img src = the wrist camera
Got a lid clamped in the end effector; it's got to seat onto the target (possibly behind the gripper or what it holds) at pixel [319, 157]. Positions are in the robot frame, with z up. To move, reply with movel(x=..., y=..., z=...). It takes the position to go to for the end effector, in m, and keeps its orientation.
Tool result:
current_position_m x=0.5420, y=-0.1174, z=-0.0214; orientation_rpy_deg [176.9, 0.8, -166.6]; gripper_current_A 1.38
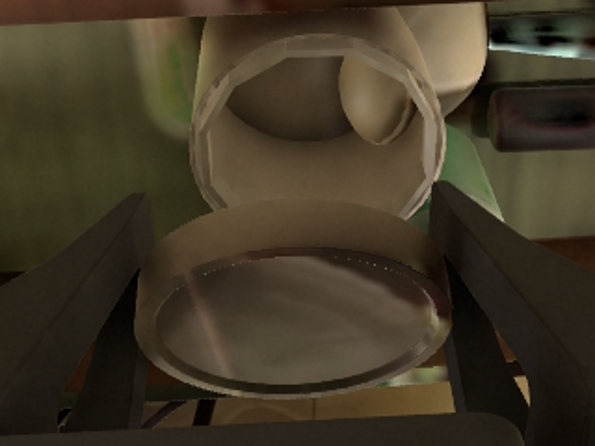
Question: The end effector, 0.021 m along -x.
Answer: movel(x=0.5210, y=-0.1174, z=-0.0214)

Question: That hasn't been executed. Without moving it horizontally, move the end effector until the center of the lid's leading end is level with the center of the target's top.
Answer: movel(x=0.5420, y=-0.1174, z=-0.0490)
